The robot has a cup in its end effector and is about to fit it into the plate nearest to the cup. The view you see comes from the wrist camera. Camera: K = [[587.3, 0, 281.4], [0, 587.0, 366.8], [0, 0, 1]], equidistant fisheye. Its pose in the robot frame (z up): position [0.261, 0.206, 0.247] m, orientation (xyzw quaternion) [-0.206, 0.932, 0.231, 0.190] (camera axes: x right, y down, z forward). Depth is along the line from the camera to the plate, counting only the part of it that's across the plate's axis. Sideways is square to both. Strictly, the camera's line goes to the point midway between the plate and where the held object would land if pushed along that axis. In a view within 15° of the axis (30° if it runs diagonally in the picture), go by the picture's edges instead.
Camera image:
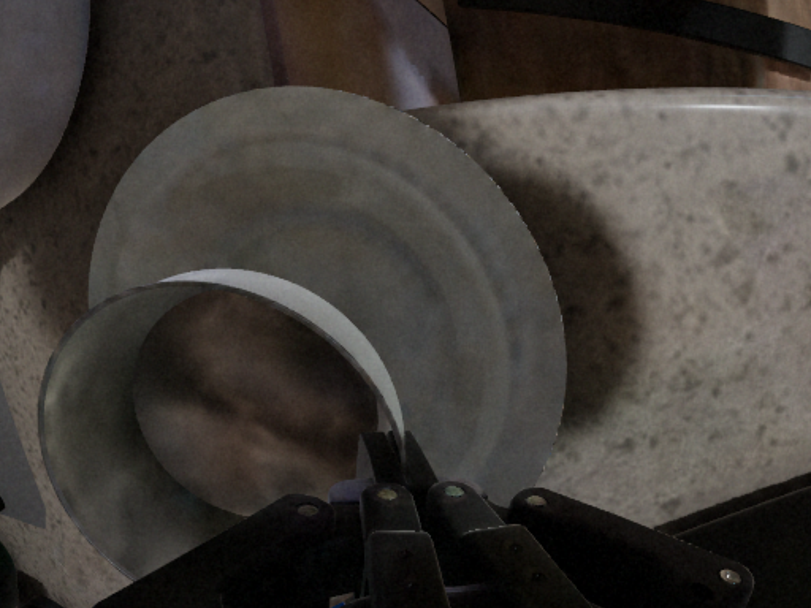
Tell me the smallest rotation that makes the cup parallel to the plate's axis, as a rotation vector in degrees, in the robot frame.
[-5, 12, 0]
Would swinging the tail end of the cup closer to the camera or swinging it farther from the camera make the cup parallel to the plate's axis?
farther
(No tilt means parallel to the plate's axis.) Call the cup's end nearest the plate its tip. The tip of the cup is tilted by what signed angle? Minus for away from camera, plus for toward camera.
-9.7°
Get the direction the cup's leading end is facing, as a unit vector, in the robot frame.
[0.20, 0.09, -0.98]
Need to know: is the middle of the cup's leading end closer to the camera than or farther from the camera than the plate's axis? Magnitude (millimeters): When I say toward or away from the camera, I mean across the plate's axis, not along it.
closer, 17.8 mm
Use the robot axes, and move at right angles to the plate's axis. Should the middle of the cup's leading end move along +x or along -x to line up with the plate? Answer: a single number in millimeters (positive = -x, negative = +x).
-12.2
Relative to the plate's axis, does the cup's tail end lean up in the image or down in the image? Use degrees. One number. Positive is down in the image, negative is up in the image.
8.3
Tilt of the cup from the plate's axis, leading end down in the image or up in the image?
up
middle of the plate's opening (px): [285, 366]
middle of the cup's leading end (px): [249, 412]
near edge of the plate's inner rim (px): [472, 212]
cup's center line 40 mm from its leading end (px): [207, 475]
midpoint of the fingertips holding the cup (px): [382, 459]
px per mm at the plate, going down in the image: 2.3
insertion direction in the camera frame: [0.45, -0.35, 0.82]
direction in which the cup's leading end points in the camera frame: [0.24, -0.37, 0.90]
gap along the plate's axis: 60.3 mm
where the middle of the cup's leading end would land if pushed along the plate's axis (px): [320, 352]
